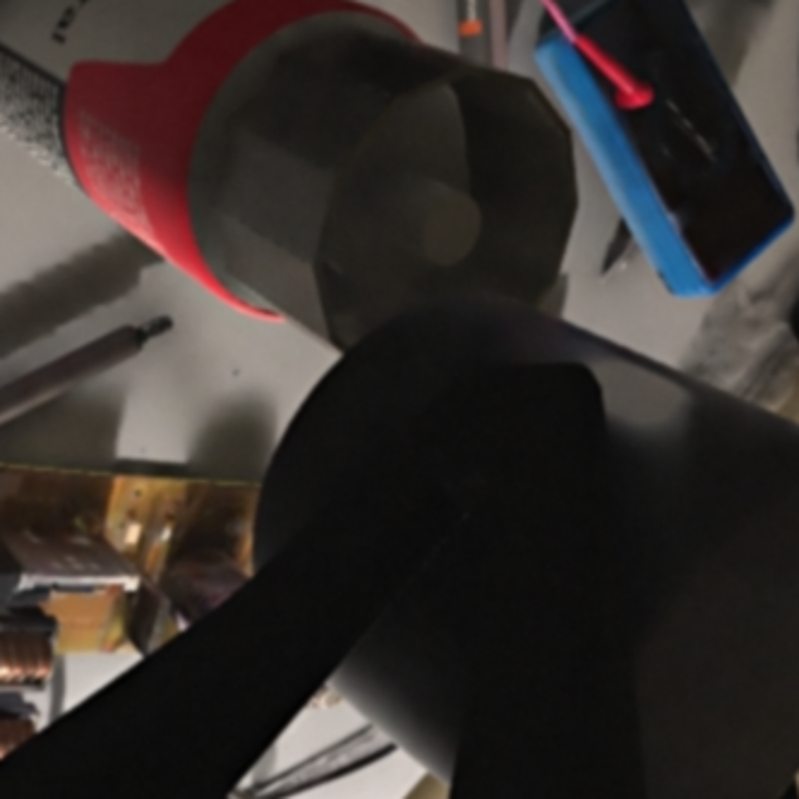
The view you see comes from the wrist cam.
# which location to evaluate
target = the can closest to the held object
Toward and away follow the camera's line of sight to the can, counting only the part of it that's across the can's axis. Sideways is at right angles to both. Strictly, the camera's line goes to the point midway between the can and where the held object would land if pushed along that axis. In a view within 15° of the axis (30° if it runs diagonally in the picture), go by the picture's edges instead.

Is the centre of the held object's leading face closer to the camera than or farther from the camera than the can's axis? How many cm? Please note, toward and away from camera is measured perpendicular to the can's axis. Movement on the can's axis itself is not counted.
0.1 cm closer
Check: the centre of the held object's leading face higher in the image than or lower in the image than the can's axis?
Lower
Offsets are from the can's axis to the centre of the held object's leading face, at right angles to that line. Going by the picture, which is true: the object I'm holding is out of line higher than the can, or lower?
lower
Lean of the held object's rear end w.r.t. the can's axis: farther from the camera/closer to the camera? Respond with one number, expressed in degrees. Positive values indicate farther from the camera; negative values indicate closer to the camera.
-2.7
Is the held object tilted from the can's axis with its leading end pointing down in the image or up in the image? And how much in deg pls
2.6° down
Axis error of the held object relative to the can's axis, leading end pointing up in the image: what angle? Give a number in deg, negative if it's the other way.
-2.6
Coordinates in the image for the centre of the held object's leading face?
(437, 497)
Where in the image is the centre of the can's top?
(458, 232)
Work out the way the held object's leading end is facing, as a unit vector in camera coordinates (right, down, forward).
[-0.67, -0.21, 0.72]
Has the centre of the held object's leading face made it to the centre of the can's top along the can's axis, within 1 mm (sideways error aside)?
No
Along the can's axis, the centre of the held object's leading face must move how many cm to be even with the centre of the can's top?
2.2 cm
